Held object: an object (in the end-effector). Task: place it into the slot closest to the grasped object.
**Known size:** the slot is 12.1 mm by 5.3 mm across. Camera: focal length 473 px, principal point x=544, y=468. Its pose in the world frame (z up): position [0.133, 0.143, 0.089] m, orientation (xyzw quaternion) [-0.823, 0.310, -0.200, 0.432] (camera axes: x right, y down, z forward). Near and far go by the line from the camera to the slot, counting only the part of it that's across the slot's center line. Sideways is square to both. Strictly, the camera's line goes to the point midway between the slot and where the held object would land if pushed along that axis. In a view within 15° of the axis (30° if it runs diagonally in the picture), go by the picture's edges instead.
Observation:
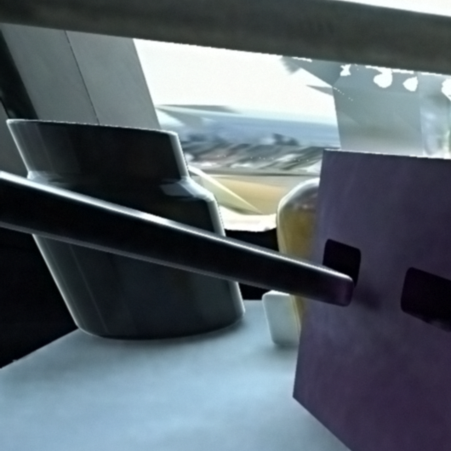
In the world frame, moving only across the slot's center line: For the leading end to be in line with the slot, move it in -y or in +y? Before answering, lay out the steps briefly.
Move down in the image ≈ -3.2 mm, along [-0.32, -0.08, -0.94]
Move away from the camera ≈ 6.7 mm, along [-0.03, 1.00, -0.07]
y: -3.2 × -0.08 + 6.7 × 1.0 = 7.0 mm
Answer: +y

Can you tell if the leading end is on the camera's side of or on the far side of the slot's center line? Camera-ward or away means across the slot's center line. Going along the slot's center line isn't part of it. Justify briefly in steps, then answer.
Leading end at x=337, y=286, slot at x=340, y=262
Gap along the axis ≈ 2.9 mm
Pushed straight in, it lands at x=358, y=291
Its miss has a component of 21.9 px towards the camera
Scale that way ≈ 3.27 px/mm
Offset = 21.9 / 3.27 = 6.7 mm
Answer: Camera's side

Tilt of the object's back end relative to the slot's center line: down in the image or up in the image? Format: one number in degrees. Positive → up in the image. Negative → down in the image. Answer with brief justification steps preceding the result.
Leading end at x=337, y=286
20 mm back along its center line: x=145, y=235
If it were straight, that would be at x=144, y=240
The difference has a component of 5.3 px up in the image
At about 10.38 px/mm, that's 5.3 / 10.38 = 0.5 mm
Its back end leans asin(0.5 / 20) = 1° that way, so its leading end points down in the image
Answer: 1

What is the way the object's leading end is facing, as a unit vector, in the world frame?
[0.94, 0.00, -0.35]

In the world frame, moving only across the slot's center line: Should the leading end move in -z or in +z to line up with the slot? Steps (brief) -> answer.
Move down in the image ≈ -3.2 mm, along [-0.32, -0.08, -0.94]
Move away from the camera ≈ 6.7 mm, along [-0.03, 1.00, -0.07]
z: -3.2 × -0.94 + 6.7 × -0.07 = 2.5 mm
Answer: +z

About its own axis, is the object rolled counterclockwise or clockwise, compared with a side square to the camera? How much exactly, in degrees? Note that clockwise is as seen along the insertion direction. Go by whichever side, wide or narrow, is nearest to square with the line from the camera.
5° clockwise

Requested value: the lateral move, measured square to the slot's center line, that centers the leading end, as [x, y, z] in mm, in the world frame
[0.9, 6.9, 2.5]

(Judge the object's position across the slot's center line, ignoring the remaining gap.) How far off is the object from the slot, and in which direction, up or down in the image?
3.2 mm down

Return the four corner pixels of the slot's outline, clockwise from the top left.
x=325, y=237, x=362, y=250, x=356, y=290, x=321, y=274

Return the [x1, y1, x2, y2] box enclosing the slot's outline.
[321, 237, 362, 290]

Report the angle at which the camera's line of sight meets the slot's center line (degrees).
66

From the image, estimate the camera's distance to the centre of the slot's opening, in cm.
8.1 cm

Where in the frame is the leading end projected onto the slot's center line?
x=319, y=257
